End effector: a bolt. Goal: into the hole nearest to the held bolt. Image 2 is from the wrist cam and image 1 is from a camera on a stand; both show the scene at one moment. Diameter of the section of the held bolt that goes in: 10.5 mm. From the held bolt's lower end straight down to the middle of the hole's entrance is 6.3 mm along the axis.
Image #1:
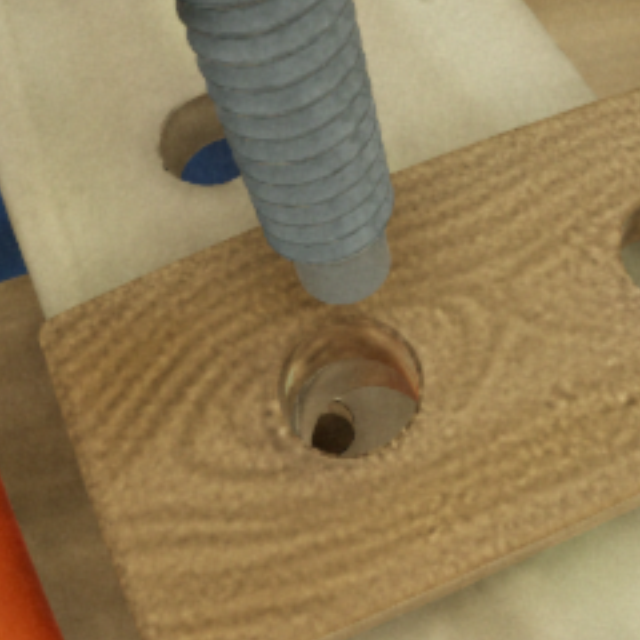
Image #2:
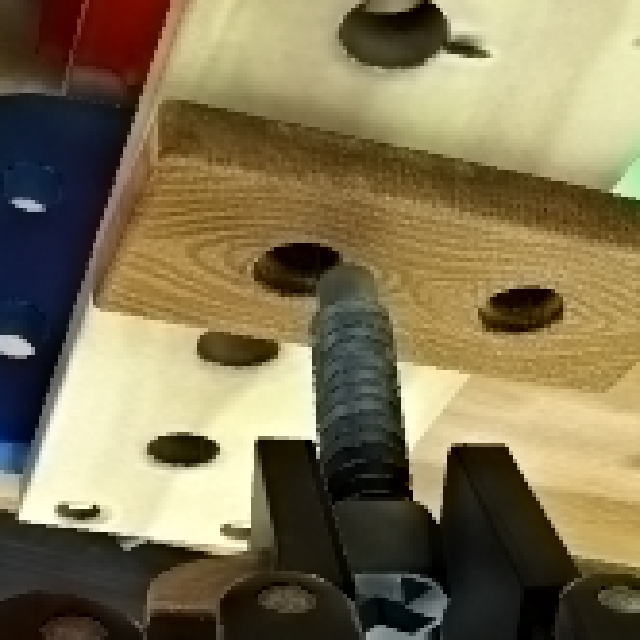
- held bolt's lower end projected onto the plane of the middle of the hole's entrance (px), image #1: [351, 298]
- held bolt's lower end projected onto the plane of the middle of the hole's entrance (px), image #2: [345, 245]
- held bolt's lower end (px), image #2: [346, 283]

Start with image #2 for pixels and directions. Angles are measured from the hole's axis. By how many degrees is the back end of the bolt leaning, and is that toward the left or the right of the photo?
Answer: 2°, toward the right.

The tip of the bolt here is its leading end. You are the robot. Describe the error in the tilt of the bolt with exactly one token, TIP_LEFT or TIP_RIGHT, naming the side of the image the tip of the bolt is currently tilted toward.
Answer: TIP_LEFT
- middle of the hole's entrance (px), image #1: [347, 385]

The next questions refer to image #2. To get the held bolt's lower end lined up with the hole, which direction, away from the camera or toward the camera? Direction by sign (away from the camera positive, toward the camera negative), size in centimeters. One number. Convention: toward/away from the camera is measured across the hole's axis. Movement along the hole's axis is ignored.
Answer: +0.6
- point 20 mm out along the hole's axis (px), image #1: [324, 291]

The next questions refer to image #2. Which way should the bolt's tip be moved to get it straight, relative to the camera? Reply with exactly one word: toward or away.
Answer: toward
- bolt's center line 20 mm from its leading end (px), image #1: [299, 114]
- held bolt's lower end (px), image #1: [345, 268]
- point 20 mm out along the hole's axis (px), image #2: [303, 392]
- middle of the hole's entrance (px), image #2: [300, 271]
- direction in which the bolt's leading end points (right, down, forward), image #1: [0.09, 0.40, 0.91]

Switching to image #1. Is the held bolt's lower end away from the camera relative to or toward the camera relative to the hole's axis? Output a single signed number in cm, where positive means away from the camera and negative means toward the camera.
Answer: +0.9

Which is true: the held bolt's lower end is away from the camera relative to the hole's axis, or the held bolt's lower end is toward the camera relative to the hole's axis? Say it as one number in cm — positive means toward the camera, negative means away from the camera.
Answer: -0.9
